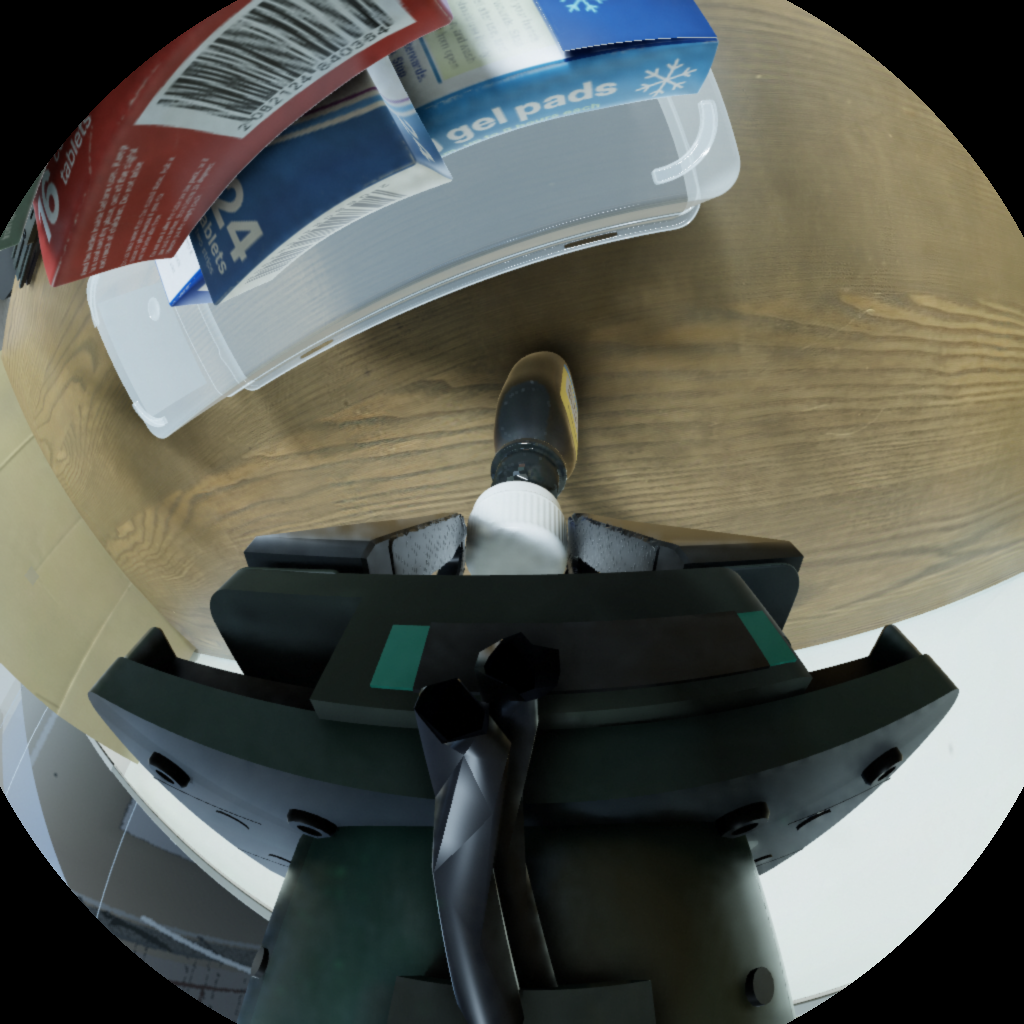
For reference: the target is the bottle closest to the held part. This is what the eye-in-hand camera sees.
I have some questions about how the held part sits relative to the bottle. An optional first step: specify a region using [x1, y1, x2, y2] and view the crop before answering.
[410, 400, 590, 580]
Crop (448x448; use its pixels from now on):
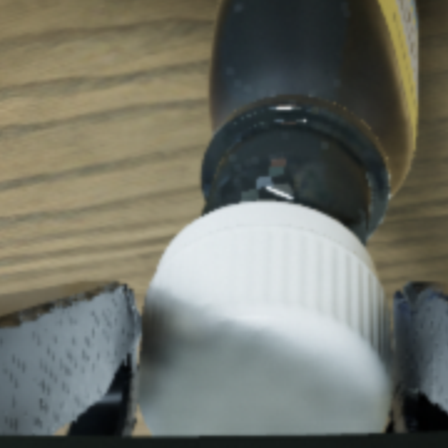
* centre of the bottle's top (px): (280, 245)
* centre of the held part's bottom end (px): (266, 291)
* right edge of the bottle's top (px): (364, 265)
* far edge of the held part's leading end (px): (248, 371)
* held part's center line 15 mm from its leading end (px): (264, 372)
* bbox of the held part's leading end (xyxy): [155, 198, 378, 372]
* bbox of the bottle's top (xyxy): [196, 173, 366, 310]
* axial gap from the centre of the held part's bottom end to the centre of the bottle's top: 13.4 mm
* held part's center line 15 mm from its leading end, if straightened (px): (248, 371)
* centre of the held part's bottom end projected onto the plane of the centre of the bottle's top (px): (280, 231)
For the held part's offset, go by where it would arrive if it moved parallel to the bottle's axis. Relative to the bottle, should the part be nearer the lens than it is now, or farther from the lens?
Farther
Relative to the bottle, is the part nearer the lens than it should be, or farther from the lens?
Nearer
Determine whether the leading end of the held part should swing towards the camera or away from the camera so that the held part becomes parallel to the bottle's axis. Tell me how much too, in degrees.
1° towards
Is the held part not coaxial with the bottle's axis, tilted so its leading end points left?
yes
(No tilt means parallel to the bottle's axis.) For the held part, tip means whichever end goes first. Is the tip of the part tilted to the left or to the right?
The tip is tilted to the left.
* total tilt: 8°
